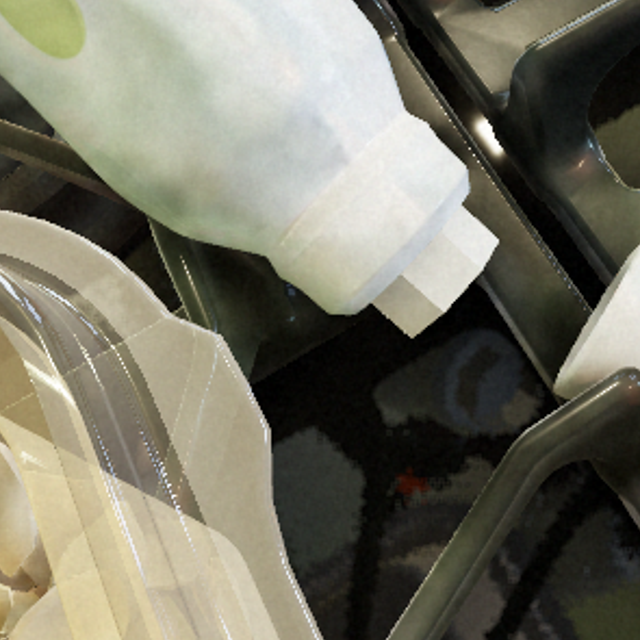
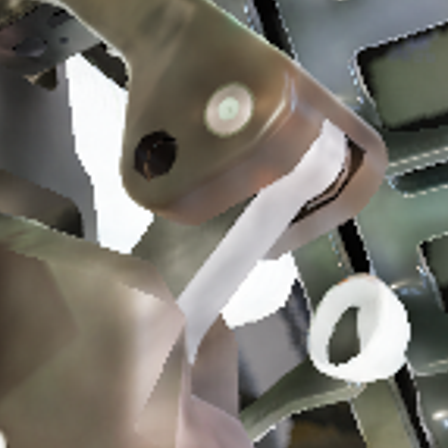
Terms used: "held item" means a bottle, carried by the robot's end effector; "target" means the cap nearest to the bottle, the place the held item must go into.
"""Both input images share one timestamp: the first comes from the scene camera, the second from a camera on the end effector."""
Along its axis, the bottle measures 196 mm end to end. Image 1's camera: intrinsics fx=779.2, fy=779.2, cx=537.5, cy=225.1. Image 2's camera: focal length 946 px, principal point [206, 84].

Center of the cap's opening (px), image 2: [345, 321]
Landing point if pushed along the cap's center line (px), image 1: [567, 358]
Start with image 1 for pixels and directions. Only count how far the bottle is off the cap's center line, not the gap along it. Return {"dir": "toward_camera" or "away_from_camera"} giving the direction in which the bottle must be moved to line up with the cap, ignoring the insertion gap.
{"dir": "toward_camera"}
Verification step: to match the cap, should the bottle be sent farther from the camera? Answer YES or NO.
NO
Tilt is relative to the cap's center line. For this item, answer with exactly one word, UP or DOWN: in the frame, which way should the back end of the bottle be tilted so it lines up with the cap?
DOWN
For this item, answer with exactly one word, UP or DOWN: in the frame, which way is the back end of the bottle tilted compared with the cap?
UP
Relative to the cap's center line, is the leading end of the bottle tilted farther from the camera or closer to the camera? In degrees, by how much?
Farther, 15.8 degrees
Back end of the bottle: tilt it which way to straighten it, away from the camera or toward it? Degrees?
Away from the camera, 15.8°
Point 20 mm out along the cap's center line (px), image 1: [503, 258]
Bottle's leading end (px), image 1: [452, 287]
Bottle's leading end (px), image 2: [259, 276]
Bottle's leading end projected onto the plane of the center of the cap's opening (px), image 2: [320, 315]
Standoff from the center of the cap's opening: 2.6 cm
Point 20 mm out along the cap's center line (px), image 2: [297, 291]
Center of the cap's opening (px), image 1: [596, 315]
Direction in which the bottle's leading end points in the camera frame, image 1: [0.71, 0.68, 0.19]
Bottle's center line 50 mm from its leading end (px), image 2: [152, 220]
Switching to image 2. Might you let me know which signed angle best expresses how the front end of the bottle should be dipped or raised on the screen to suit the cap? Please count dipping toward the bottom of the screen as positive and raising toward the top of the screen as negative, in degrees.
+2.5°
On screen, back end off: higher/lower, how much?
Lower, 2.5°
